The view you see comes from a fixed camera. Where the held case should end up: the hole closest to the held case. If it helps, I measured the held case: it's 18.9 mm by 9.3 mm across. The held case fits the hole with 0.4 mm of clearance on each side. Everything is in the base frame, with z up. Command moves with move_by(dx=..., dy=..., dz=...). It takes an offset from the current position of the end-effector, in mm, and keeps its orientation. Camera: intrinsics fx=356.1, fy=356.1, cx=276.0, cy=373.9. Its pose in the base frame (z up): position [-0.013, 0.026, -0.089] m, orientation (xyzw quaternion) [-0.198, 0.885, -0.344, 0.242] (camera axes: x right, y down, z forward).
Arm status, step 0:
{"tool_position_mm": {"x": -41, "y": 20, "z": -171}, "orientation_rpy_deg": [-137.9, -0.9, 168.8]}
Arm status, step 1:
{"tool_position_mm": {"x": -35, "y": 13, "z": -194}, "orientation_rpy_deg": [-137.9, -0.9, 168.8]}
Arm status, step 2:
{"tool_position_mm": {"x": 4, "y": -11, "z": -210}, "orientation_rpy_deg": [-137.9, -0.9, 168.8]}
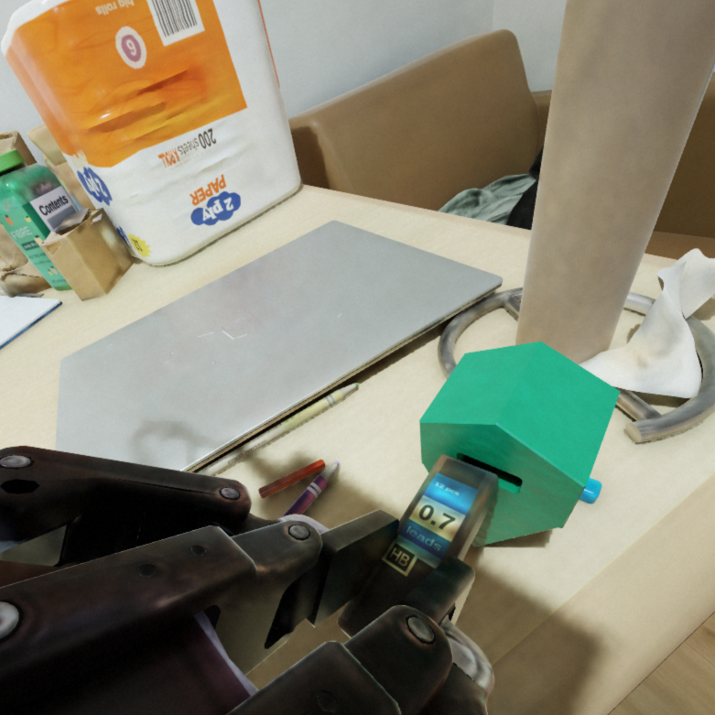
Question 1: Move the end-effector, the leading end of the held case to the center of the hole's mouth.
move_by(dx=-5, dy=0, dz=1)
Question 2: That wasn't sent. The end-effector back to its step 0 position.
move_by(dx=-45, dy=31, dz=39)
